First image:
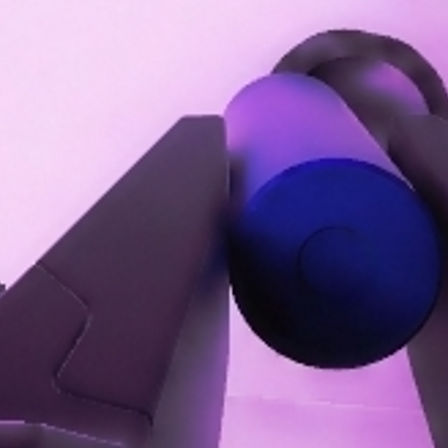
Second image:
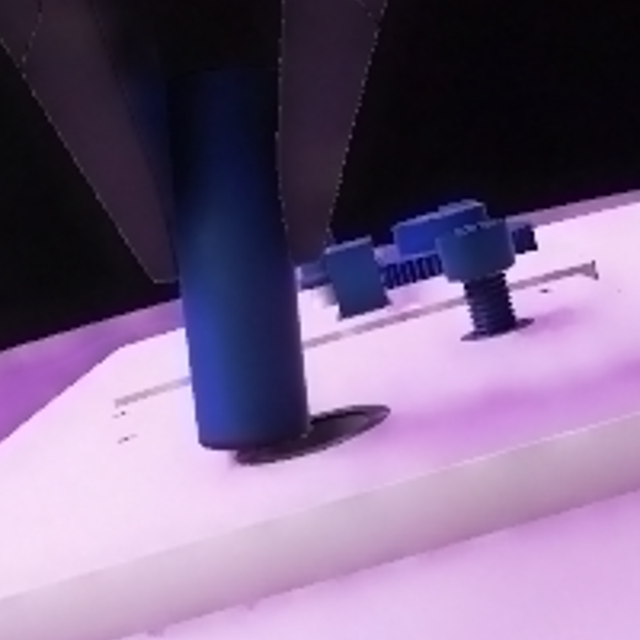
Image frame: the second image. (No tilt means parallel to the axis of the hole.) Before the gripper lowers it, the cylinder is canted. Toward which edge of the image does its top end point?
Right
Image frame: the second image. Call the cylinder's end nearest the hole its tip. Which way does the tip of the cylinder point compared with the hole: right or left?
Left
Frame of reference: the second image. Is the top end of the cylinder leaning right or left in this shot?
Right.
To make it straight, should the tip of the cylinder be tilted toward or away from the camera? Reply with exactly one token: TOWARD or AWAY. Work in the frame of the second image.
AWAY
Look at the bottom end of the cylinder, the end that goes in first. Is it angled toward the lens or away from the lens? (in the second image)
toward
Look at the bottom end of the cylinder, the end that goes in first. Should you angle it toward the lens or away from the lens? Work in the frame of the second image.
away
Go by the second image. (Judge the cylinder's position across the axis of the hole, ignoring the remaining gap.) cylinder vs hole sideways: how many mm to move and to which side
7.7 mm, right
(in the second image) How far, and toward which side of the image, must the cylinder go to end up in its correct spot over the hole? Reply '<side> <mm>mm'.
right 7.7mm
